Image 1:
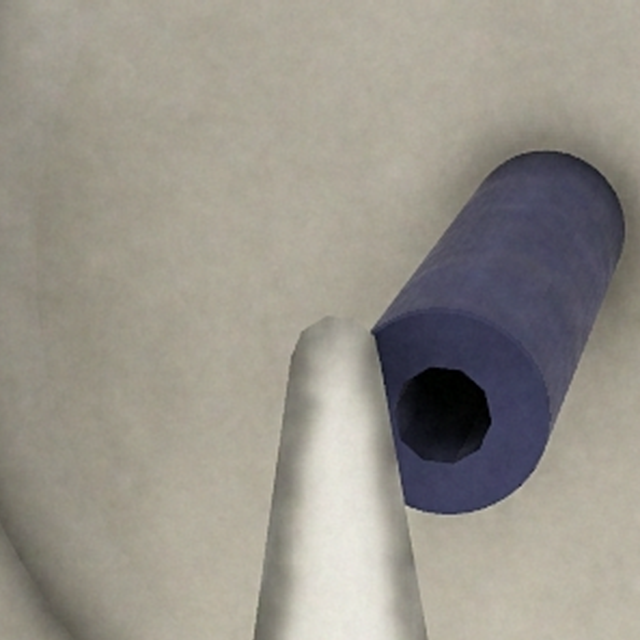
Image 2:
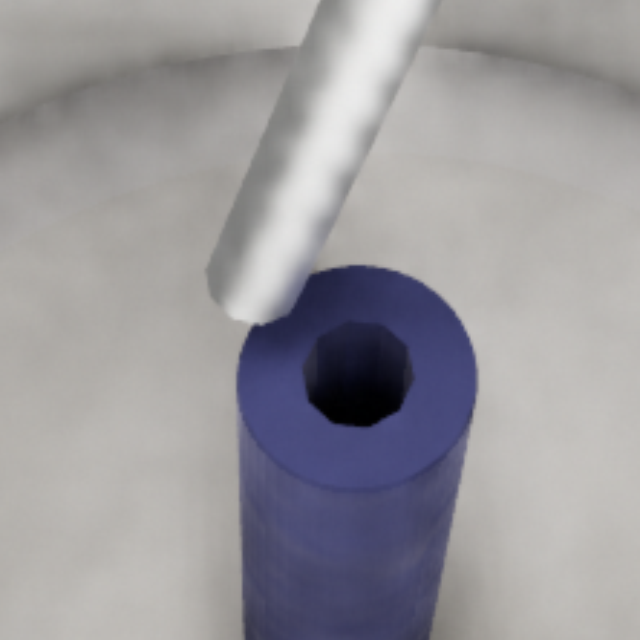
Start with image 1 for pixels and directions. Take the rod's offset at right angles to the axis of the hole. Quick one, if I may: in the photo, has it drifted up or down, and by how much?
Up, 4.2 mm

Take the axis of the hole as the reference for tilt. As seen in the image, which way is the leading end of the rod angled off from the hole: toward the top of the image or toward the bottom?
bottom

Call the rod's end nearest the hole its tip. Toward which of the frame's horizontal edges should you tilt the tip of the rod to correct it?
Toward the top edge

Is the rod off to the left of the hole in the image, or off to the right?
It's off to the left.

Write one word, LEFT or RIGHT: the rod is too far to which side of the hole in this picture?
LEFT

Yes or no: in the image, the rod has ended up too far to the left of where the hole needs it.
Yes

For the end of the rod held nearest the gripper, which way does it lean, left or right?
right

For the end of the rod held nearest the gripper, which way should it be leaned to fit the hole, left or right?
left

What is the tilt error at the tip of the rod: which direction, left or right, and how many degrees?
Left, 13°
